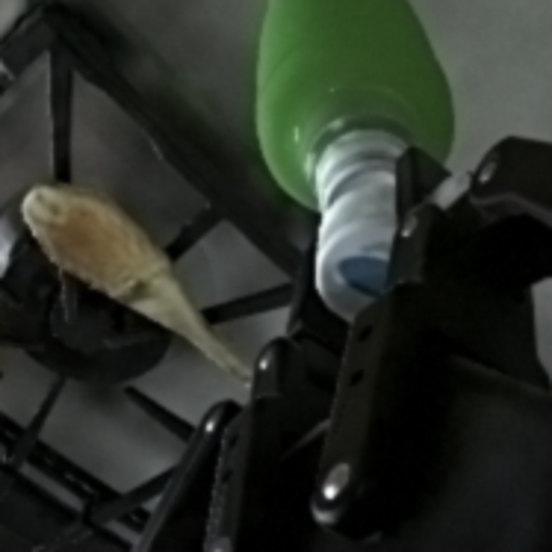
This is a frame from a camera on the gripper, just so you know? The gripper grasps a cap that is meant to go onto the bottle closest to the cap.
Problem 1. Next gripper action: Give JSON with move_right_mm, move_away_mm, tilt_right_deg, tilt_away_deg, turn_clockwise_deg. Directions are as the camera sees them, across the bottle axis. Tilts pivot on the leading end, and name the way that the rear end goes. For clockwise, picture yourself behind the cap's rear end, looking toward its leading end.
{"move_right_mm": -0.6, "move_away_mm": 2.3, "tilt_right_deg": 6, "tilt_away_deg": 2, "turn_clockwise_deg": 0}
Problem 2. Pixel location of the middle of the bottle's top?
(373, 210)
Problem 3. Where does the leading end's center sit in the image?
(382, 239)
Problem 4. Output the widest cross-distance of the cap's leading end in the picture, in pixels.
126 px
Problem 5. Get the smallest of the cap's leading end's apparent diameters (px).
106 px
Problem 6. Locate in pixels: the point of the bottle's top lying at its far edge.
(382, 250)
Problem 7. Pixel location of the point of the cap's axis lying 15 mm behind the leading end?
(382, 274)
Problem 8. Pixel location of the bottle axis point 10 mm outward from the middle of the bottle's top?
(378, 230)
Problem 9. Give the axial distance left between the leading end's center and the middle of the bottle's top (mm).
17.9 mm
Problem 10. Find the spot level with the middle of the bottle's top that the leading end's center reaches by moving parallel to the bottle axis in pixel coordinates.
(374, 202)
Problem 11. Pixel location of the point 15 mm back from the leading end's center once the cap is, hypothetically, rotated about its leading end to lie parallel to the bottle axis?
(390, 274)
